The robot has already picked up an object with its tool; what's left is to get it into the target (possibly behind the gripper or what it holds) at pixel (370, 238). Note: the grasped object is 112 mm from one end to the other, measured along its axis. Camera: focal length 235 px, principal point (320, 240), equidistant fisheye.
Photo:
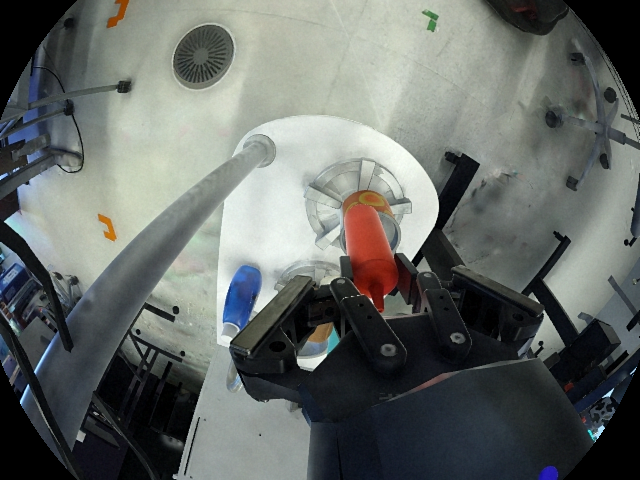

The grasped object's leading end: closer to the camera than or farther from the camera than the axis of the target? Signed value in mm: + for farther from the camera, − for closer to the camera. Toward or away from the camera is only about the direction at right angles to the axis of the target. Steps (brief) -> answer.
Leading end at (361, 219), target at (370, 238)
Gap along the axis ≈ 2.6 mm
Pushed straight in, it lands at (361, 218)
Its miss has a component of 22.5 px closer to the camera
Scale that way ≈ 0.84 px/mm
Offset = 22.5 / 0.84 = 26.8 mm
Final answer: -26.8
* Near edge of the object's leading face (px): (357, 204)
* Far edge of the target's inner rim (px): (375, 260)
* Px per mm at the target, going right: 1.0
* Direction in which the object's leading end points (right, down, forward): [0.04, -0.56, 0.83]
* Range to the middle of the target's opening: 24.8 cm
